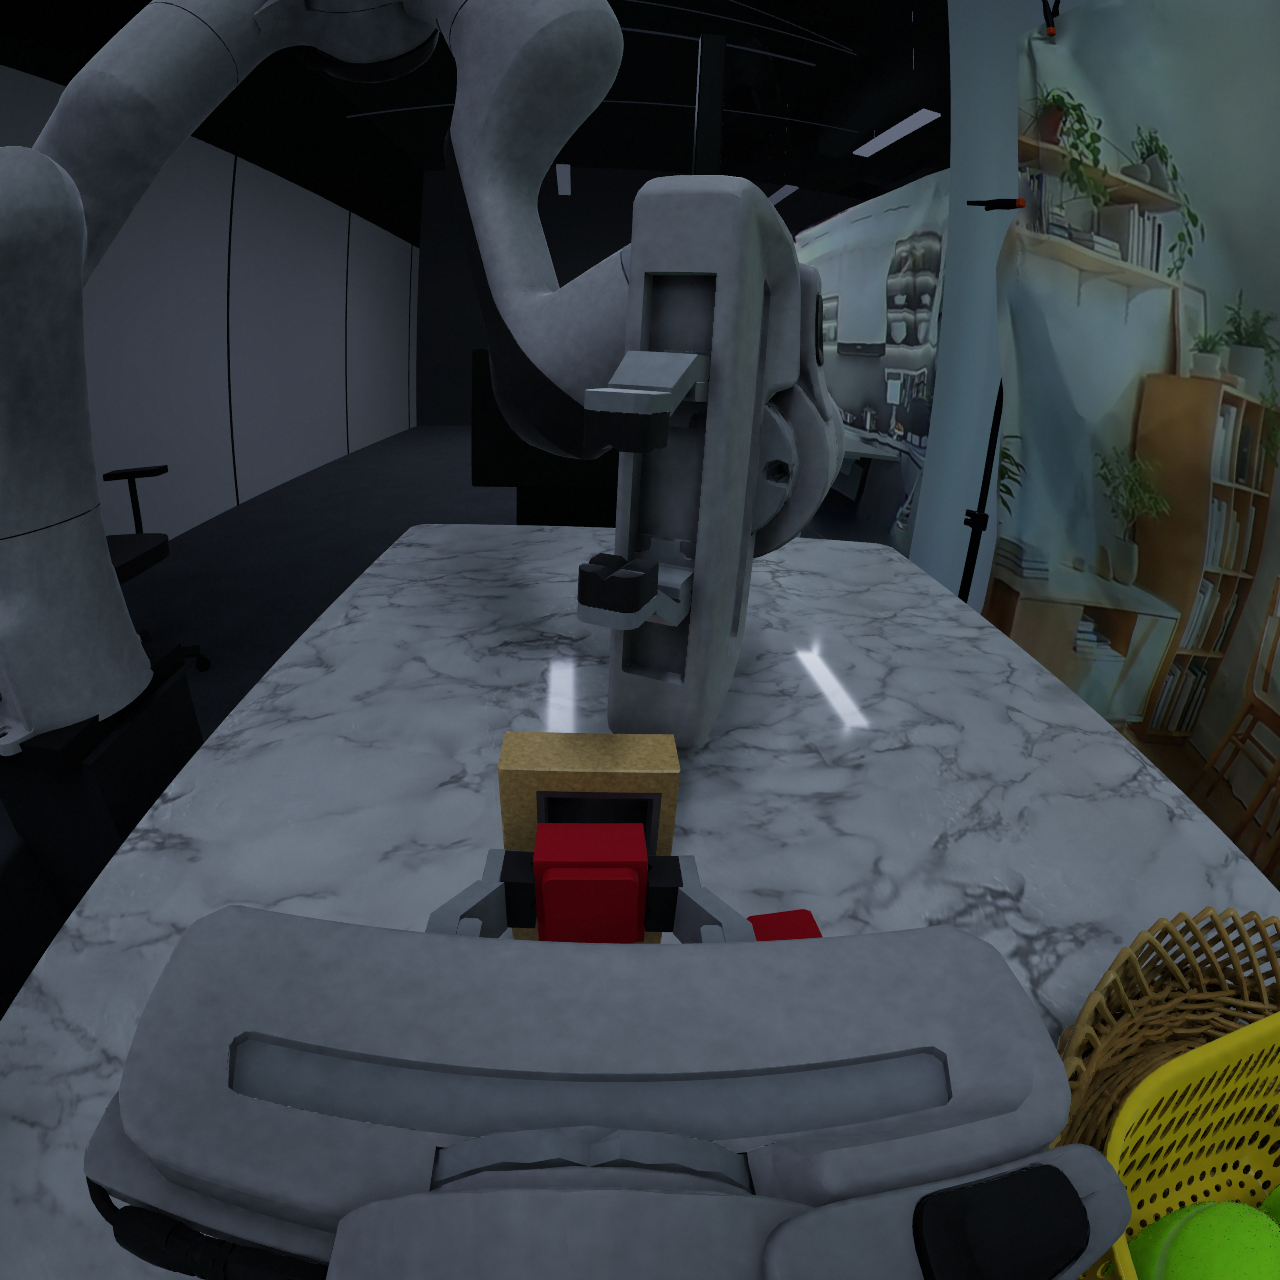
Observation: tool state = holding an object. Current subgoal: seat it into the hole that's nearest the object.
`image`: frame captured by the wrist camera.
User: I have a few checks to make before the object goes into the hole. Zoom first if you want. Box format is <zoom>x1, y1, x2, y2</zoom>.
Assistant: <zoom>520, 790, 740, 1010</zoom>
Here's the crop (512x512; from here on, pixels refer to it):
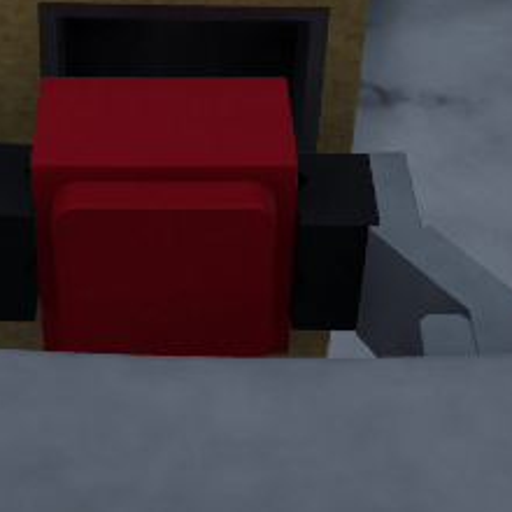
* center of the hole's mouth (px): (181,114)
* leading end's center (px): (164,173)
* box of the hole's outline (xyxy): [56, 16, 311, 200]
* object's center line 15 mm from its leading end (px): (164,244)
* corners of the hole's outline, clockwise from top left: (56,16), (311,20), (295,200), (62,198)
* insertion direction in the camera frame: [-0.06, -0.41, 0.91]
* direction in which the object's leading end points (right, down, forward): [-0.07, -0.31, 0.95]
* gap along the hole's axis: 12 mm
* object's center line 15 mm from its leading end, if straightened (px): (165,253)
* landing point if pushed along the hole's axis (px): (164,113)
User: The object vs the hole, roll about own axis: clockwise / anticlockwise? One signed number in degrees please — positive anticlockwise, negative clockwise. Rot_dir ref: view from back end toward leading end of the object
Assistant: 1
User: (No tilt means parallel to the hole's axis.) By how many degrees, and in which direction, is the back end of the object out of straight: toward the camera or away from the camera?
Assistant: 6°, toward the camera
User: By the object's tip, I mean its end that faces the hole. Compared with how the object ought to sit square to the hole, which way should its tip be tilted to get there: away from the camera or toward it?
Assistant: Toward it
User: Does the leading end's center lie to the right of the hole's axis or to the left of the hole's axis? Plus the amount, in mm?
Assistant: 2 mm left
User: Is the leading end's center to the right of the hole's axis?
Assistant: no
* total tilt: 6°
